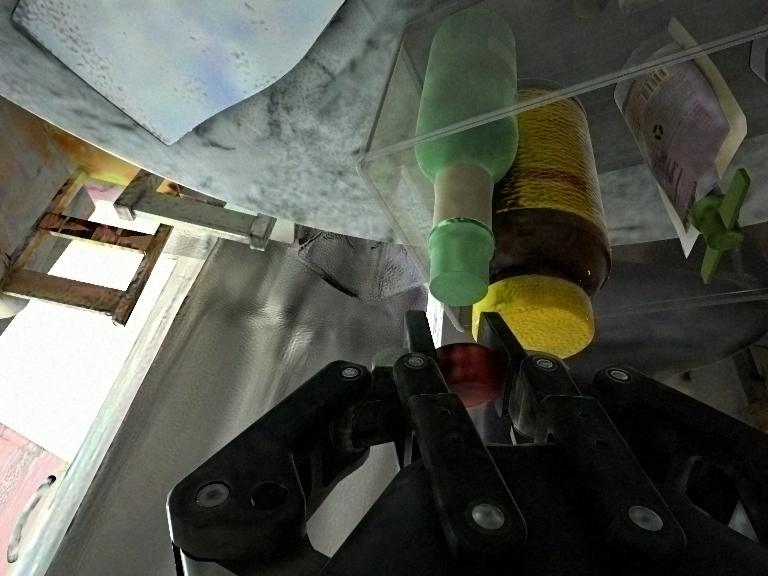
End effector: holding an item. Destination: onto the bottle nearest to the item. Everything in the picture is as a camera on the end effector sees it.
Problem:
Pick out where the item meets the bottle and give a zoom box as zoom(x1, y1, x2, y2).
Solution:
zoom(340, 210, 540, 410)
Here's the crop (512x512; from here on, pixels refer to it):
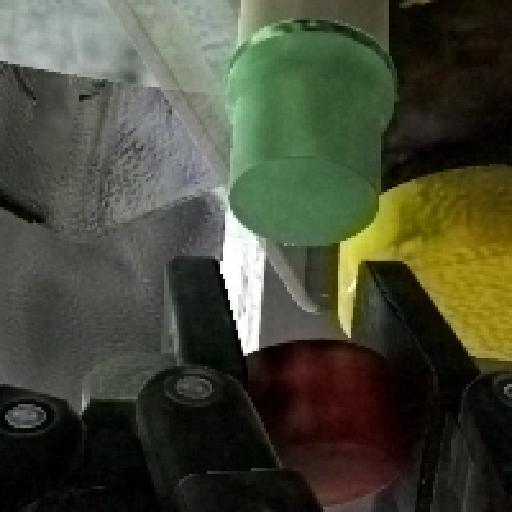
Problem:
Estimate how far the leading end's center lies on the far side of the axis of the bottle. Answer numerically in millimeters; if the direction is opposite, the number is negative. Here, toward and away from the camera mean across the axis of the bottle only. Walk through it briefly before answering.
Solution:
Leading end at (300, 382), bottle at (302, 204)
Gap along the axis ≈ 26.8 mm
Pushed straight on, it lands at (309, 220)
Its miss has a component of 15.9 px away from the camera
Scale that way ≈ 4.1 px/mm
Offset = 15.9 / 4.1 = 3.9 mm
Answer: 3.9
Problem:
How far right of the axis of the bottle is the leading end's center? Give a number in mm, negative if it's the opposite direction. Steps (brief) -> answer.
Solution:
Leading end at (300, 382), bottle at (302, 204)
Gap along the axis ≈ 26.8 mm
Pushed straight on, it lands at (309, 220)
Its miss has a component of 7.7 px right
Scale that way ≈ 6.97 px/mm
Offset = 7.7 / 6.97 = 1.1 mm
Answer: 1.1
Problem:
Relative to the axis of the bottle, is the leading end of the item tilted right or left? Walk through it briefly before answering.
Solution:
Leading end at (300, 382)
10 mm back along its center line: (310, 452)
If it were straight, that would be at (296, 452)
The difference has a component of 13.7 px right
At about 7.94 px/mm, that's 13.7 / 7.94 = 1.7 mm
Its tail end leans asin(1.7 / 10) = 10° that way, so its leading end points left
Answer: left
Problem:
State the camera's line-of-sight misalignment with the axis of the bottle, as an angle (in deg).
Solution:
53
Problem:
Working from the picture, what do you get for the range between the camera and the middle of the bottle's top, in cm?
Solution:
17.0 cm
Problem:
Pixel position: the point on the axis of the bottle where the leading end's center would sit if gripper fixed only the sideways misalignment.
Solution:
(292, 367)
